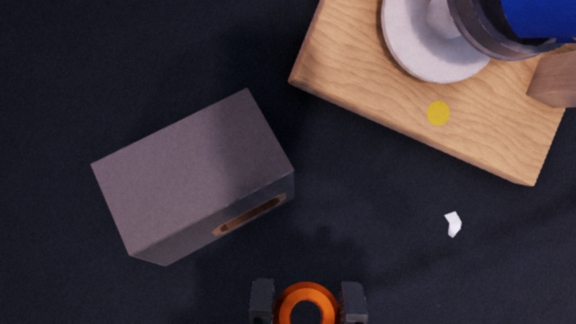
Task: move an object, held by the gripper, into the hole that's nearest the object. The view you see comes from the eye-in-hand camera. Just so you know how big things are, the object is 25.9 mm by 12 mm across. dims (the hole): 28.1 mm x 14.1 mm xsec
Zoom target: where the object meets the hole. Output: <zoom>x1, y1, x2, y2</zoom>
<zoom>150, 154, 320, 324</zoom>
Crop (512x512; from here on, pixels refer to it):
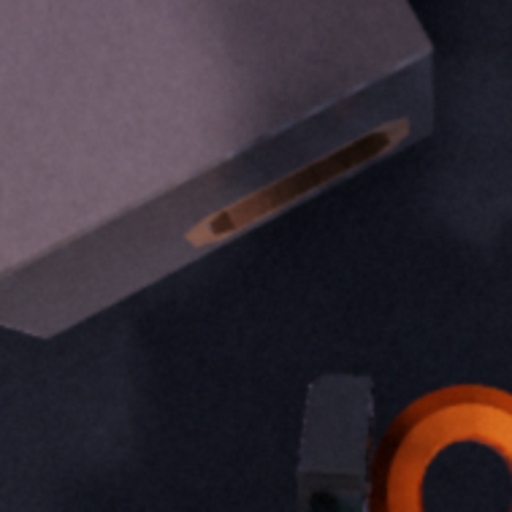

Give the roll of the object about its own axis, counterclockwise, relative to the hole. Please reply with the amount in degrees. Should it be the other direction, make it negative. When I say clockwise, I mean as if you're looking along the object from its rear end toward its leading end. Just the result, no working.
-2

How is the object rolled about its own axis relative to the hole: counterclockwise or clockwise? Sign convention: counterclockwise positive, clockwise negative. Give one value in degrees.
-2

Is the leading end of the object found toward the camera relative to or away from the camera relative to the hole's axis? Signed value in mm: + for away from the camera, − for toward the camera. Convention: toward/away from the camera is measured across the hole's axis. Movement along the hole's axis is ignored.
-2.5
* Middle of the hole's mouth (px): (301, 183)
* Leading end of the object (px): (421, 398)
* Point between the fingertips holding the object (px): (470, 449)
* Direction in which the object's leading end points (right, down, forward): [-0.47, -0.84, 0.27]
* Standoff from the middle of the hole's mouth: 33.8 mm
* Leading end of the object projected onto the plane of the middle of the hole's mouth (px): (305, 176)
